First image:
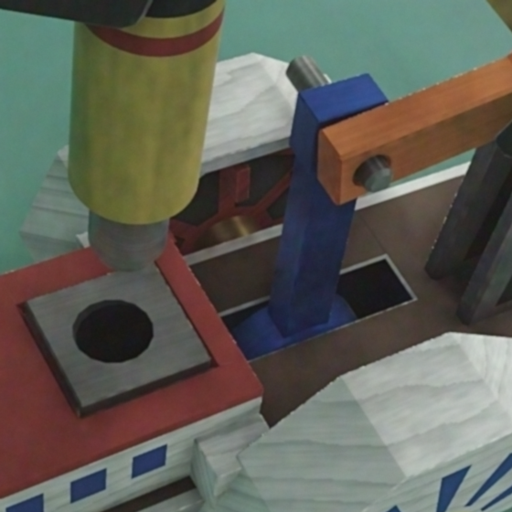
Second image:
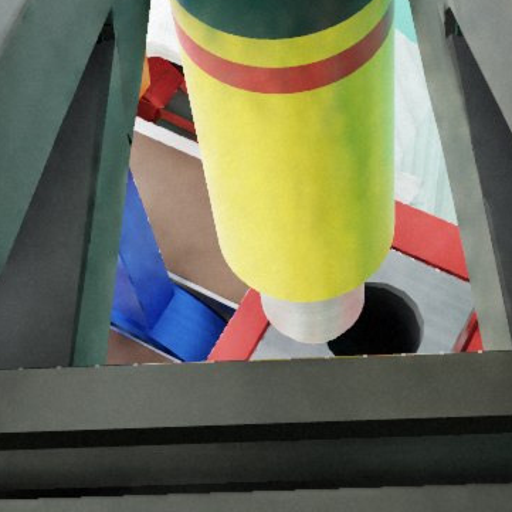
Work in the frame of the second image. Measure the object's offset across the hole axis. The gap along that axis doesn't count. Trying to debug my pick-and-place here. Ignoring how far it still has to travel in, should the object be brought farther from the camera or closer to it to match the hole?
Farther
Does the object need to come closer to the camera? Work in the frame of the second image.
No.
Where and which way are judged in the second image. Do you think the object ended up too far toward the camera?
Yes
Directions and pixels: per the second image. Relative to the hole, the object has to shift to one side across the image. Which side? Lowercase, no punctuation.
right
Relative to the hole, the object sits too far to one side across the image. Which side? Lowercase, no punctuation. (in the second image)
left
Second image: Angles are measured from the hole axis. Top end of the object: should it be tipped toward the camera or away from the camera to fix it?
toward
